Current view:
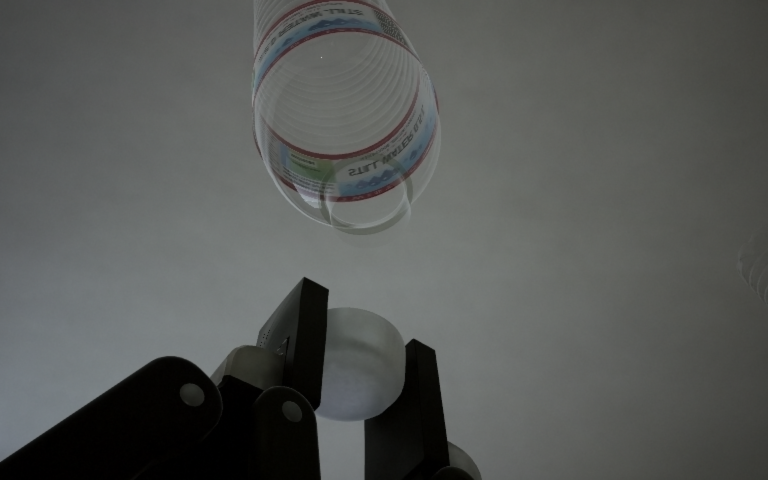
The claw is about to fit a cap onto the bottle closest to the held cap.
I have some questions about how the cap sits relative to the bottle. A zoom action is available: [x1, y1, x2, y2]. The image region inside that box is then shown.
[190, 120, 550, 480]
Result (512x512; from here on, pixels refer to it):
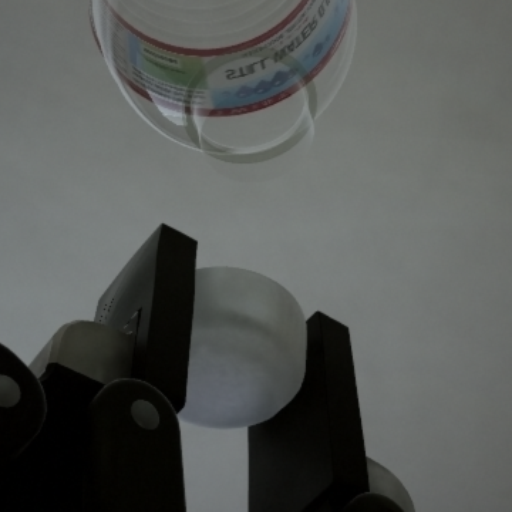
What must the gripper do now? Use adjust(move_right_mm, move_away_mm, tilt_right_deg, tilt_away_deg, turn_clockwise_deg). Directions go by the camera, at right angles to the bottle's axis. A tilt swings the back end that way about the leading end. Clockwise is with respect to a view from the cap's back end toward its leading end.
adjust(12.9, -12.9, 9, 3, 0)
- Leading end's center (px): [224, 326]
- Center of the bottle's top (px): [257, 136]
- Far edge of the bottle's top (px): [265, 181]
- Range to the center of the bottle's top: 18.4 cm
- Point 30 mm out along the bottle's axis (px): [283, 237]
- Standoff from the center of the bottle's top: 35.2 mm
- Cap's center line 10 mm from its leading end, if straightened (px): [231, 371]
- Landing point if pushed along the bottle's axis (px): [203, 200]
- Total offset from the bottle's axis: 18.2 mm
